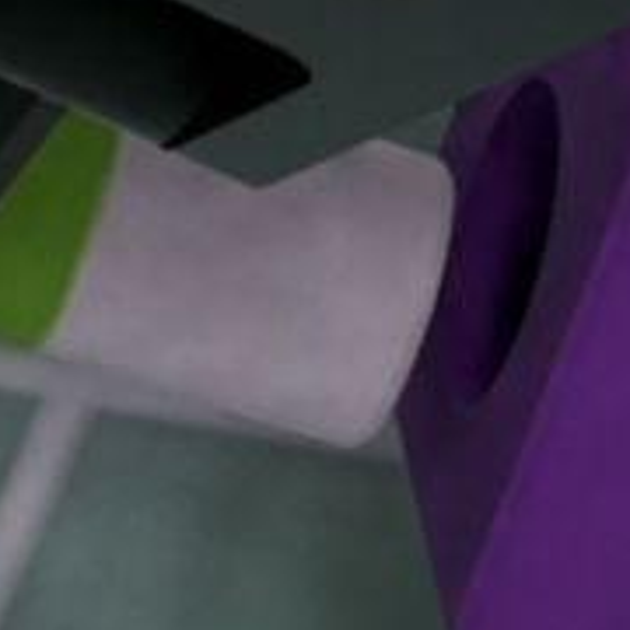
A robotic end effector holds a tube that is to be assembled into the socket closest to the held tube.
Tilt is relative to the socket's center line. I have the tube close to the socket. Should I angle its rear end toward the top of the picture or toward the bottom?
Bottom
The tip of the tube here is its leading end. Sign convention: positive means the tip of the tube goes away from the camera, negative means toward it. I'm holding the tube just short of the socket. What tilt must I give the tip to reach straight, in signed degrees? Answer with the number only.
3
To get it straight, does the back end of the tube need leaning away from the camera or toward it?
Toward the camera
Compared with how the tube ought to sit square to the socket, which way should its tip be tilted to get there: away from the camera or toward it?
Away from the camera
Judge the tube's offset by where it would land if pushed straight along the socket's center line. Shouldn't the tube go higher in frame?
Yes
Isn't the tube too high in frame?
No
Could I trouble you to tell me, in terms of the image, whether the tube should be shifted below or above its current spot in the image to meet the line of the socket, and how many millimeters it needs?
Above, 4.5 mm
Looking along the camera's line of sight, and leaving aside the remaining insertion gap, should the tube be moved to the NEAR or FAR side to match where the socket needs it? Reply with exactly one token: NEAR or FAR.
NEAR
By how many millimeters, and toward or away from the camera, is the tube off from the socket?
4.5 mm away from the camera.
